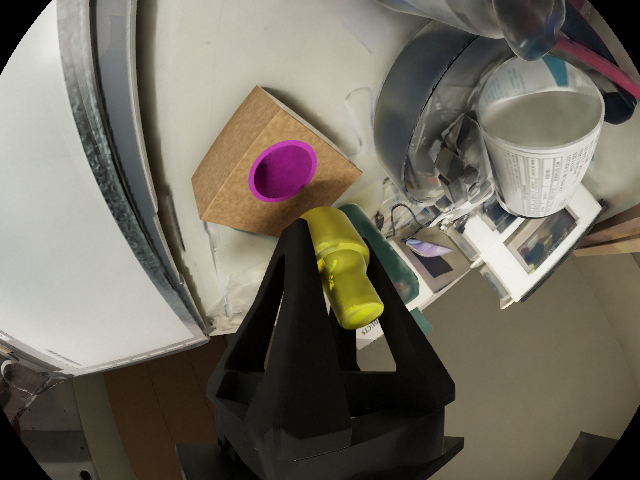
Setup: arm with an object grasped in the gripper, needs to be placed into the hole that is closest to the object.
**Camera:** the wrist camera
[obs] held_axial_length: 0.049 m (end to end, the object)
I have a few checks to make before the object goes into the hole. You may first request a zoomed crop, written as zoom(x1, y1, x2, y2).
zoom(160, 110, 460, 410)
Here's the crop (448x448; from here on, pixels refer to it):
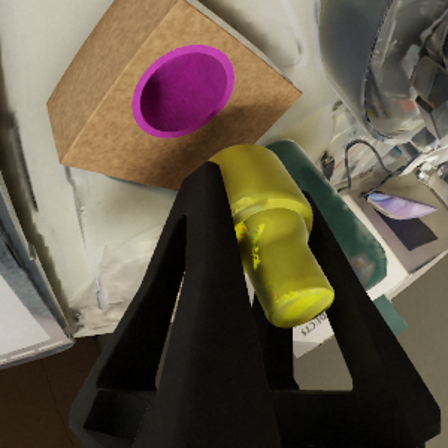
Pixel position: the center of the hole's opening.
(184, 94)
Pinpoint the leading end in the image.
(238, 183)
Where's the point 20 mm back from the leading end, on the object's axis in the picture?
(259, 225)
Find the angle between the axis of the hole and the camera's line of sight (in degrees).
44
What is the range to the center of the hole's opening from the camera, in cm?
11.5 cm
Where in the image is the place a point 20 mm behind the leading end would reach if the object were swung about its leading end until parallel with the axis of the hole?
(271, 234)
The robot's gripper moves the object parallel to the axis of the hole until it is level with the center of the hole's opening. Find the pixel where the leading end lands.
(203, 129)
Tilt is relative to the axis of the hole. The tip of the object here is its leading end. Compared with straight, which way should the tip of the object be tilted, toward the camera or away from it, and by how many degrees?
Toward the camera, 21°
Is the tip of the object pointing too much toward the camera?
No
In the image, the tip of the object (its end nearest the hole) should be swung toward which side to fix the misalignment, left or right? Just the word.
left
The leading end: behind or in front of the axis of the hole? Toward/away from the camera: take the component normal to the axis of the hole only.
behind
